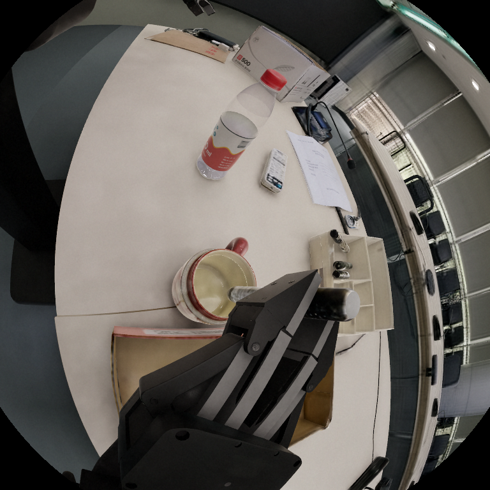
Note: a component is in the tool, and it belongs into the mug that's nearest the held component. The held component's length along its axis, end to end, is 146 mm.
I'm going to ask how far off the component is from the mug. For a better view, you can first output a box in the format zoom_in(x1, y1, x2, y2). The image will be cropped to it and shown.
zoom_in(140, 170, 310, 340)
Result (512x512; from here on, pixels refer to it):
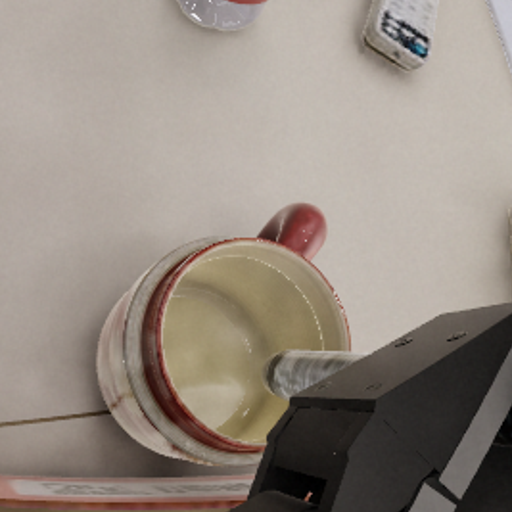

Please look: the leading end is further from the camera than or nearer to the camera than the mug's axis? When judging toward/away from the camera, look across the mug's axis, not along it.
Further

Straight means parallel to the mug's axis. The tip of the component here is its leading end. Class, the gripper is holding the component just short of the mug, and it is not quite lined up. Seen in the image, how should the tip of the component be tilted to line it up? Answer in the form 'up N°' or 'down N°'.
down 8°

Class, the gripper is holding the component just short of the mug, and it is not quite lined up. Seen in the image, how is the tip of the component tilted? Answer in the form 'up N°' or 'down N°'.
up 8°

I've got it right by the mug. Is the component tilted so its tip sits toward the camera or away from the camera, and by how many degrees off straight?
Tip away from the camera, 6°

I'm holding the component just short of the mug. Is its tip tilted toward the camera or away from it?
Away from the camera.
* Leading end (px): (280, 373)
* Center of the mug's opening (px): (261, 341)
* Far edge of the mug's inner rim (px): (343, 317)
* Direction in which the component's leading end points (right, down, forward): [-0.44, 0.17, 0.88]
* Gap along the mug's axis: 2.5 mm
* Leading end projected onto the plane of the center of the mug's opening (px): (277, 374)
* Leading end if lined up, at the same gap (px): (264, 340)
